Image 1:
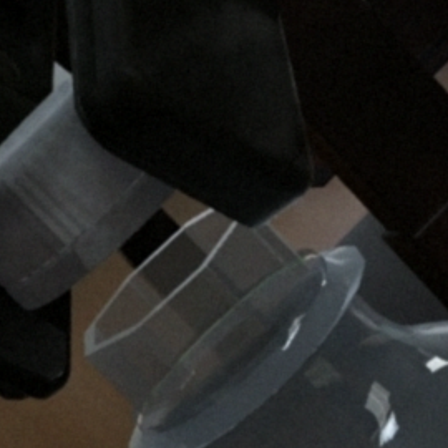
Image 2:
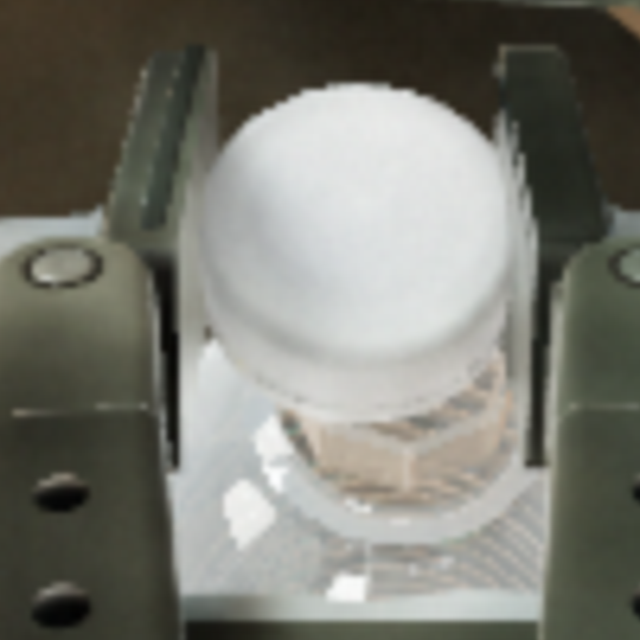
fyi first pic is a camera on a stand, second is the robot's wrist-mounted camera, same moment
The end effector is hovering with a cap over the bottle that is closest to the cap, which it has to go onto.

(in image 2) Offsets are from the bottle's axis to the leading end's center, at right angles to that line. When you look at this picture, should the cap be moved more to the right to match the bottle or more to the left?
right
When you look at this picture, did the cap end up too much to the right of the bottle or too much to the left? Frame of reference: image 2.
left
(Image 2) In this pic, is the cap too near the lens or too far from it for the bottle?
Too far
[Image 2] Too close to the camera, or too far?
Too far.
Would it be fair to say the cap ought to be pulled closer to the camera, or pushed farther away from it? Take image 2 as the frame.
pulled
